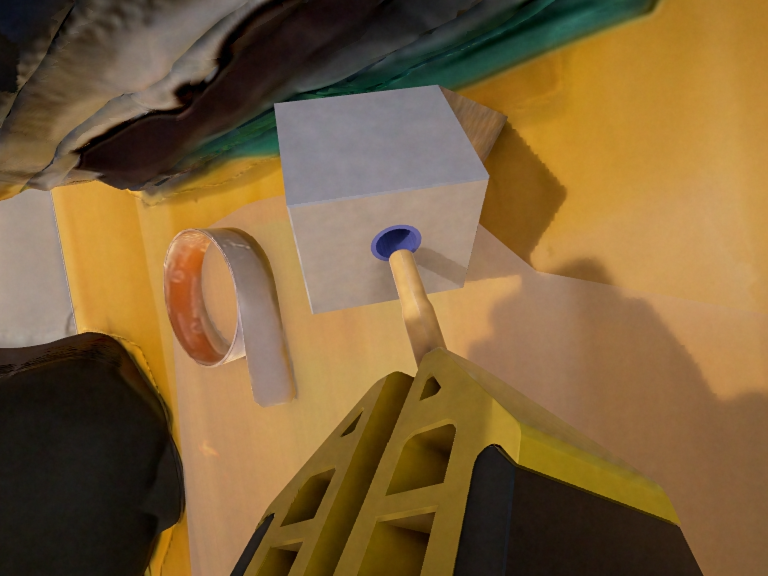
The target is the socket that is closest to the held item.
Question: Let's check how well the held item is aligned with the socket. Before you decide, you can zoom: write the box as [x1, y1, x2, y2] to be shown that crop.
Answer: [300, 210, 500, 410]
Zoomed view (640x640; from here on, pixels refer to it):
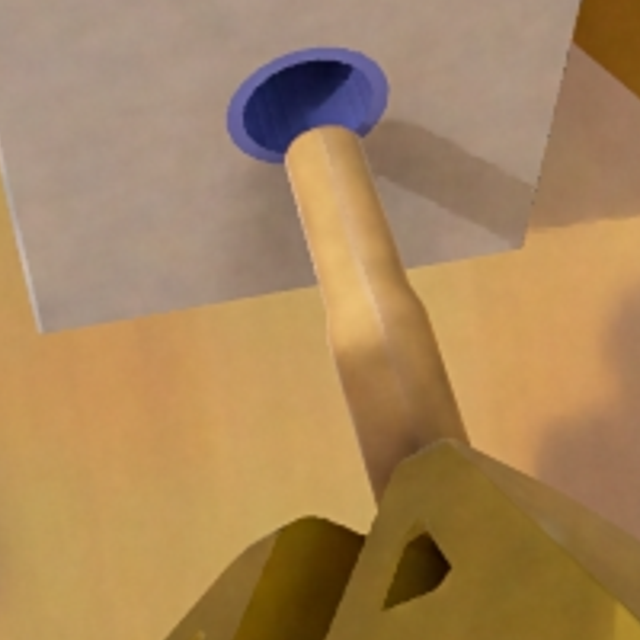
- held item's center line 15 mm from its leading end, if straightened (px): (373, 310)
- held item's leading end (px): (319, 141)
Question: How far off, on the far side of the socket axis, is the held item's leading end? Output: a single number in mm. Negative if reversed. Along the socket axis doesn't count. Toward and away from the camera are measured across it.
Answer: 0
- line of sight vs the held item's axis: 63°
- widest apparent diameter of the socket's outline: 134 px
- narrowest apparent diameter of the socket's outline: 89 px
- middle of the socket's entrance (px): (308, 108)
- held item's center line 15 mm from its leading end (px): (379, 332)
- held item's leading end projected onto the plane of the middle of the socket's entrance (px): (308, 107)
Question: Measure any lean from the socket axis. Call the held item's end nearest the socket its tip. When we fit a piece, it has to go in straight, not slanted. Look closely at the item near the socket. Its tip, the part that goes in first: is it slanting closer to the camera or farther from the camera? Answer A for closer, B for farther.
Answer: A
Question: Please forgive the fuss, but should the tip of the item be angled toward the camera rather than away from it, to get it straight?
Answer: No
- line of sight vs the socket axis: 49°
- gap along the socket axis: 3 mm
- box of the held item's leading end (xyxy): [281, 120, 357, 162]
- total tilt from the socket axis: 13°
